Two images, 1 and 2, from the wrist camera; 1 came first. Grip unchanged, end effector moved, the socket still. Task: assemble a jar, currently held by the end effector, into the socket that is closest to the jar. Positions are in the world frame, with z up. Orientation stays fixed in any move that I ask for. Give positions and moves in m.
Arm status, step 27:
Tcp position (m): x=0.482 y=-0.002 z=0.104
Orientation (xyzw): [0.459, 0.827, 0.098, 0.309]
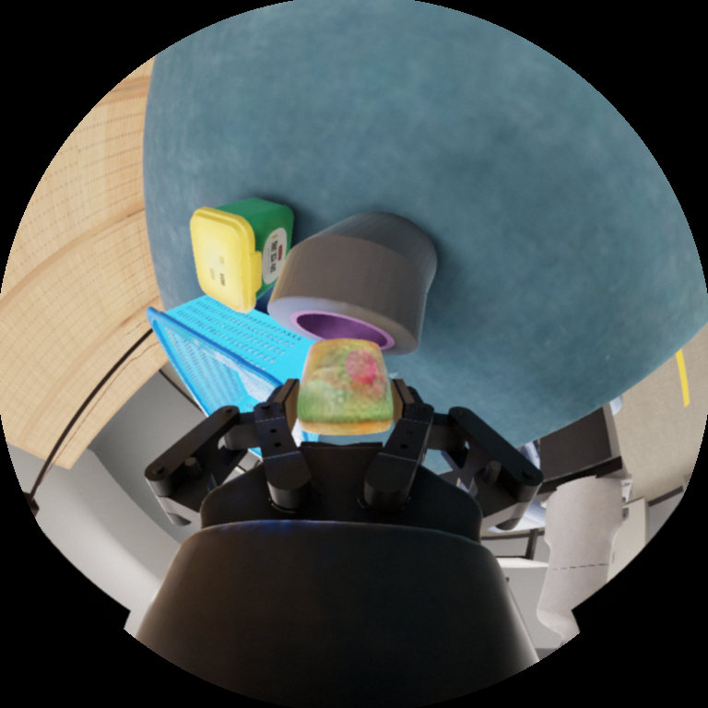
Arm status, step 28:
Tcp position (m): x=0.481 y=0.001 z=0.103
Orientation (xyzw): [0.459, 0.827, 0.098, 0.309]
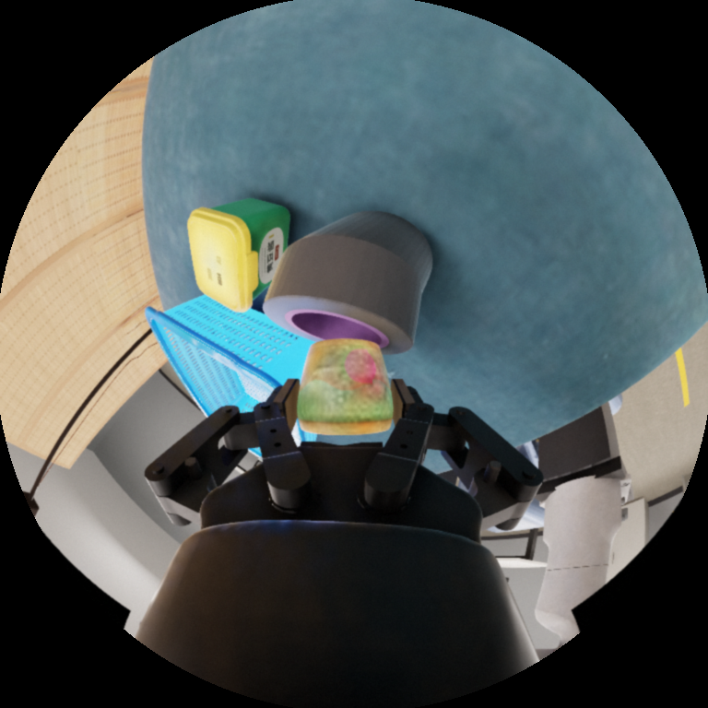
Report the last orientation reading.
[0.459, 0.827, 0.098, 0.309]
